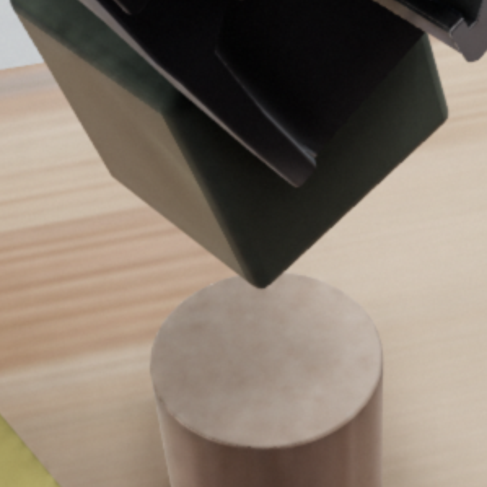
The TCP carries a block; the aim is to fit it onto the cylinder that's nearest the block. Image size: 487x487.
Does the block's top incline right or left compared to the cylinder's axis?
left
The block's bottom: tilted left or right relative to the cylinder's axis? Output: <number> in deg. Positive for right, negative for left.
14
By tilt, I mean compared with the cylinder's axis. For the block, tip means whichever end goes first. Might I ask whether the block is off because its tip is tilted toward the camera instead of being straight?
No
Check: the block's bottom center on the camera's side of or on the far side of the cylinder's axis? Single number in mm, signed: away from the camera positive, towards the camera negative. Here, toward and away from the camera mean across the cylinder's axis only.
2
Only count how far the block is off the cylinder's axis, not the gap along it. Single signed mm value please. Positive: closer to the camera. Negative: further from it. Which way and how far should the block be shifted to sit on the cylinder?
2
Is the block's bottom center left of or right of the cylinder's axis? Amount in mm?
3 mm right
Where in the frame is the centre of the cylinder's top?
[265, 353]
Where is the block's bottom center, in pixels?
[275, 145]
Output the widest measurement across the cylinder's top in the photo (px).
235
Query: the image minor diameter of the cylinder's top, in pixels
177
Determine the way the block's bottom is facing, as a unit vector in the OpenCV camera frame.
[0.28, 0.59, 0.76]
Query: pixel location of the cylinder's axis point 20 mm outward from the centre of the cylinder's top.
[257, 236]
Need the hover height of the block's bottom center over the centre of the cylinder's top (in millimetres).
32
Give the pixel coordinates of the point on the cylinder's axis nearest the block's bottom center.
[251, 158]
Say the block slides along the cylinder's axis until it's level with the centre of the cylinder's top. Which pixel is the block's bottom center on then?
[287, 341]
